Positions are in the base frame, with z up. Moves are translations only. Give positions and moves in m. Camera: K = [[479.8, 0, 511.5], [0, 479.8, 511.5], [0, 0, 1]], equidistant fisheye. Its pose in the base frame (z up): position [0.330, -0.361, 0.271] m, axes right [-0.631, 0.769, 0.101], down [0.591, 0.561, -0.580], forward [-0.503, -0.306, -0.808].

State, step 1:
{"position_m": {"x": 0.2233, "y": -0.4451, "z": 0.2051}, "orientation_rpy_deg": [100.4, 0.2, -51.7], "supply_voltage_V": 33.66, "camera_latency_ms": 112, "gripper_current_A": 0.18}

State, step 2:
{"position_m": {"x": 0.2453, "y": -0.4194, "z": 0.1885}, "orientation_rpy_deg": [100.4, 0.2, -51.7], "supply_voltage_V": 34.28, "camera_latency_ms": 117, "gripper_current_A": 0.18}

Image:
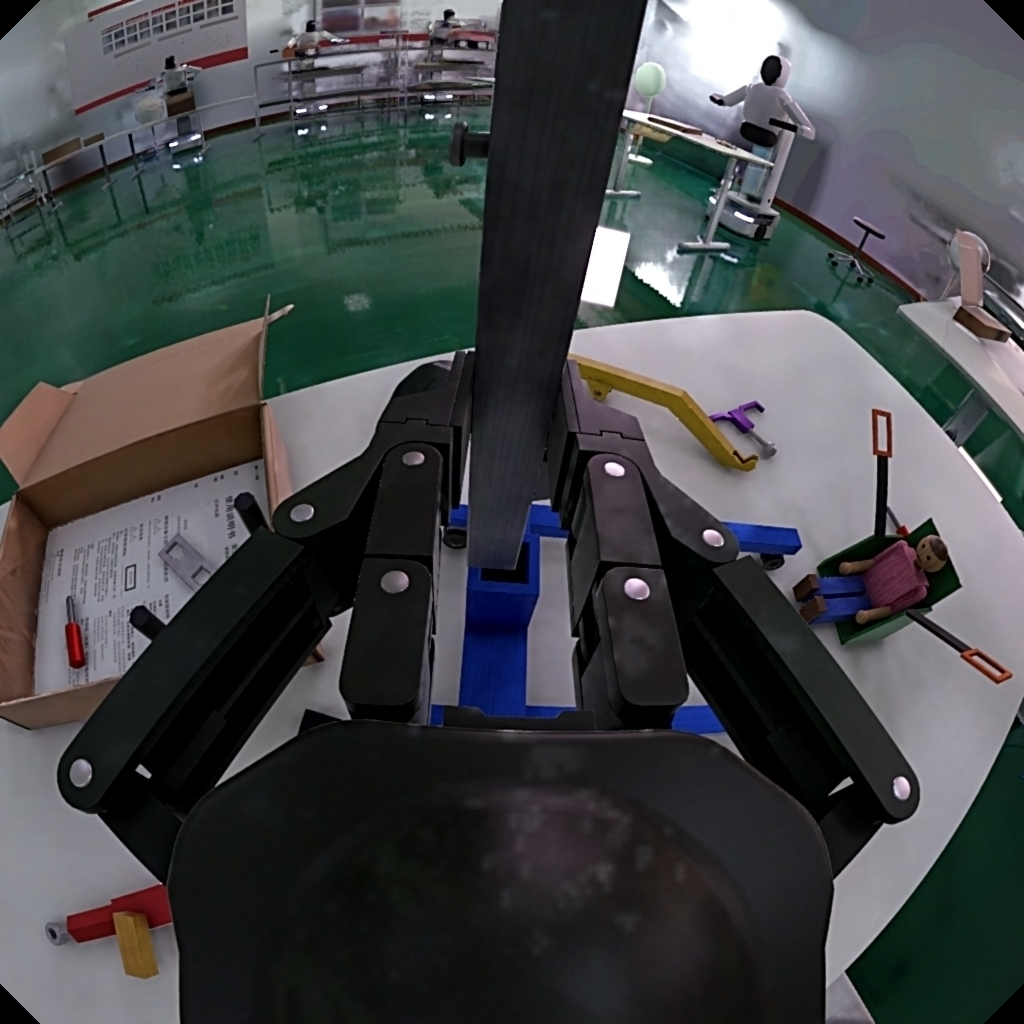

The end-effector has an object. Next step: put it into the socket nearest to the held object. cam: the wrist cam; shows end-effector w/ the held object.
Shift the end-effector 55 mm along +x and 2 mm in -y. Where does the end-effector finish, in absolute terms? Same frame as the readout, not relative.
{"x": 0.3003, "y": -0.4214, "z": 0.1885}
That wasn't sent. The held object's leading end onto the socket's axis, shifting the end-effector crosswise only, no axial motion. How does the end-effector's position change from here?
{"x": -0.0076, "y": 0.0027, "z": 0.0000}
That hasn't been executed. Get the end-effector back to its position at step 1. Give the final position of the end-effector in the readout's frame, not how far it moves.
{"x": 0.2233, "y": -0.4451, "z": 0.2051}
